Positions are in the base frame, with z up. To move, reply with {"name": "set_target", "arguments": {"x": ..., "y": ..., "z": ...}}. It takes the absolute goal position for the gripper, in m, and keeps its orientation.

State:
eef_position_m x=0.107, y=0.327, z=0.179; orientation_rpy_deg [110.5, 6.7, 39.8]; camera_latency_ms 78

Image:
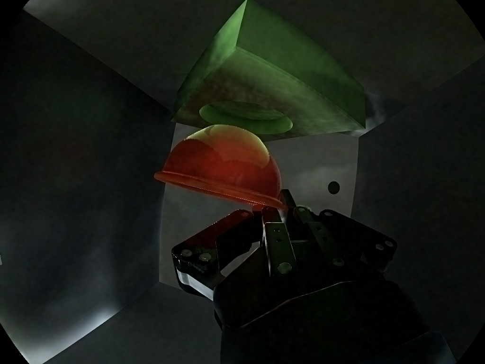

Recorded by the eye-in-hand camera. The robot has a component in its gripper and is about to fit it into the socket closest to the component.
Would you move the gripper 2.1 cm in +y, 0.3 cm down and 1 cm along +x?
{"name": "set_target", "arguments": {"x": 0.117, "y": 0.348, "z": 0.176}}

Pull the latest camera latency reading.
78 ms
